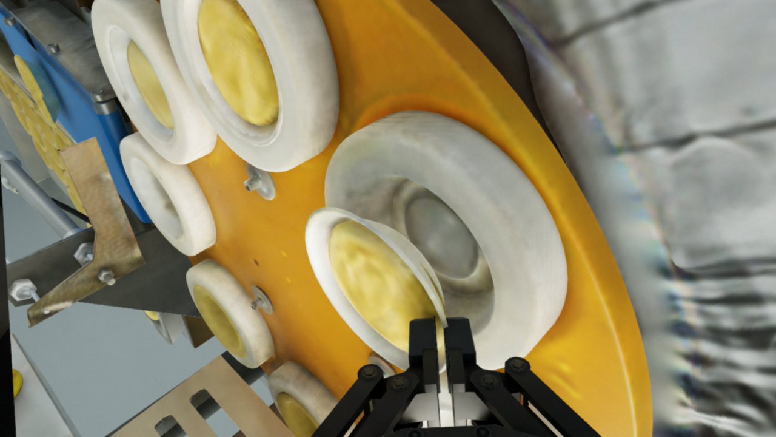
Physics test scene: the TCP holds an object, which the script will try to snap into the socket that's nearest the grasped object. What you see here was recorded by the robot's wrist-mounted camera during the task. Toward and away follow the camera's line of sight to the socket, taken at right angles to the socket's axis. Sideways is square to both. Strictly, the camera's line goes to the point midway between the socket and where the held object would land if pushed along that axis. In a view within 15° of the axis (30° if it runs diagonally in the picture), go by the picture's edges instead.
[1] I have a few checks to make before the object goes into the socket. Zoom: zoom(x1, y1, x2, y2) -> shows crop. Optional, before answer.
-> zoom(300, 130, 570, 400)
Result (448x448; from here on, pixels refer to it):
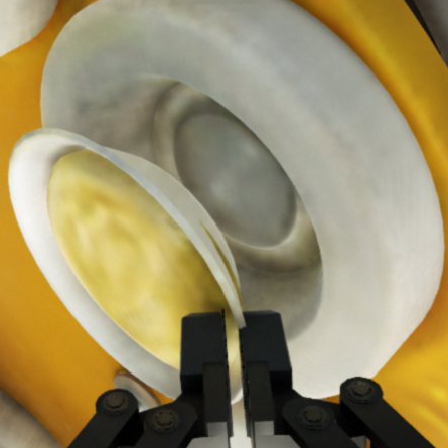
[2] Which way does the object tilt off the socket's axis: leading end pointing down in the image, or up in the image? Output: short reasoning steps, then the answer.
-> Leading end at [161, 238]
10 mm back along its center line: [131, 262]
If it were straight, that would be at [131, 261]
The difference has a component of 1.7 px down in the image
At about 4.42 px/mm, that's 1.7 / 4.42 = 0.4 mm
Its rear end leans asin(0.4 / 10) = 2° that way, so its leading end points up in the image
Answer: Up
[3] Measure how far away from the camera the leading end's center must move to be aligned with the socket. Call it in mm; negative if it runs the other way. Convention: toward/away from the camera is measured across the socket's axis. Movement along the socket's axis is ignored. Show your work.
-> Leading end at [161, 238], socket at [192, 216]
Gap along the axis ≈ 4.4 mm
Pushed straight in, it lands at [174, 228]
Its miss has a component of 22.1 px away from the camera
Scale that way ≈ 2.34 px/mm
Offset = 22.1 / 2.34 = 9.4 mm
Answer: -9.4
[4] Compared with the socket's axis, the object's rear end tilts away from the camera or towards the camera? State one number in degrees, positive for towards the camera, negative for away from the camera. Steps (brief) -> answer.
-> Leading end at [161, 238]
10 mm back along its center line: [131, 262]
If it were straight, that would be at [131, 261]
The difference has a component of 1.0 px away from the camera
At about 2.11 px/mm, that's 1.0 / 2.11 = 0.5 mm
Its rear end leans asin(0.5 / 10) = 3° that way, so its leading end points towards the camera
Answer: -3
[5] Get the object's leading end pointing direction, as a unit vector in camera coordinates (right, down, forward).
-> [0.69, -0.51, 0.52]
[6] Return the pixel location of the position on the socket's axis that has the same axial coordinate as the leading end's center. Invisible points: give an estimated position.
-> [179, 225]
